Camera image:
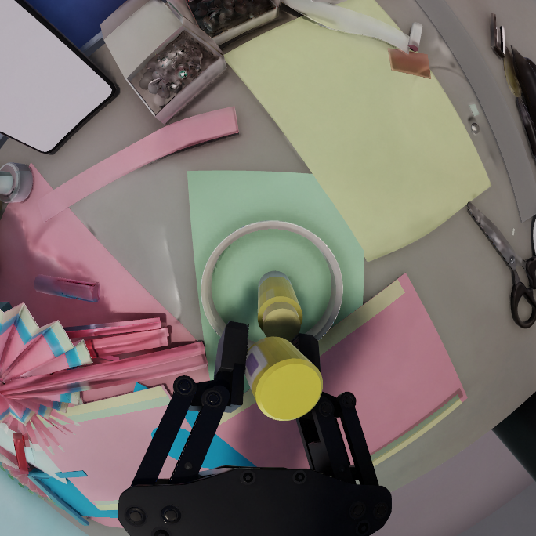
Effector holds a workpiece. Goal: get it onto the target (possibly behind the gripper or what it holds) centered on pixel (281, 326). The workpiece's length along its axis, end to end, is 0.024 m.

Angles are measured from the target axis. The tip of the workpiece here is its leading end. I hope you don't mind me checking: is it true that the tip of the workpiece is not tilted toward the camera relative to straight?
Yes
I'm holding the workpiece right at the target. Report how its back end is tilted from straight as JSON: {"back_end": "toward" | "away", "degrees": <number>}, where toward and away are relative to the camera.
{"back_end": "toward", "degrees": 7}
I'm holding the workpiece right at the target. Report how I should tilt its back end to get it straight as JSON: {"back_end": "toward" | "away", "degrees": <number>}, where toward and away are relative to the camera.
{"back_end": "away", "degrees": 7}
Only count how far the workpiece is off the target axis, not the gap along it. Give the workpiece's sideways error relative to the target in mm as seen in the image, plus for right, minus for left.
-5.7 mm
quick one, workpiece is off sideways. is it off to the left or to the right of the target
to the left
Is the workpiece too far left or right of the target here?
left
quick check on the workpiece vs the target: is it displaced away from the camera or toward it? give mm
away from the camera, 4.7 mm
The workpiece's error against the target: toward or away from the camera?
Away
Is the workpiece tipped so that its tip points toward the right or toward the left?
Its tip points toward the left.
